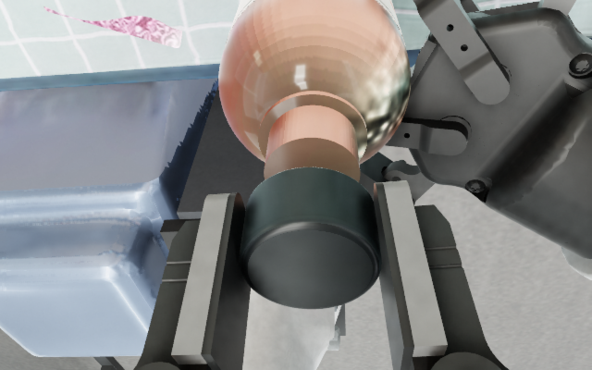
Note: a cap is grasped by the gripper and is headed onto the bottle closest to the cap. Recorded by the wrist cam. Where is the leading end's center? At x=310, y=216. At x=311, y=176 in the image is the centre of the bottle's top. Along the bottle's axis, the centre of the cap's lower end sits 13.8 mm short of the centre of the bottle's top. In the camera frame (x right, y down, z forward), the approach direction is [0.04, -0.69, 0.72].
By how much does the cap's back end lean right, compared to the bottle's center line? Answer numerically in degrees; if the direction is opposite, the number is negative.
1
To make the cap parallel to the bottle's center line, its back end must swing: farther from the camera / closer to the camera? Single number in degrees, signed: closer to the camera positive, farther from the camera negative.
-2
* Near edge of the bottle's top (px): x=312, y=137
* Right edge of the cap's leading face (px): x=375, y=217
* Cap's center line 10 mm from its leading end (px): x=310, y=248
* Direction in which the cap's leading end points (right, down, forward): [0.03, -0.66, 0.75]
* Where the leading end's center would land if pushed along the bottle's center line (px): x=311, y=177
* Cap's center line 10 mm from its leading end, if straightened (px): x=309, y=250
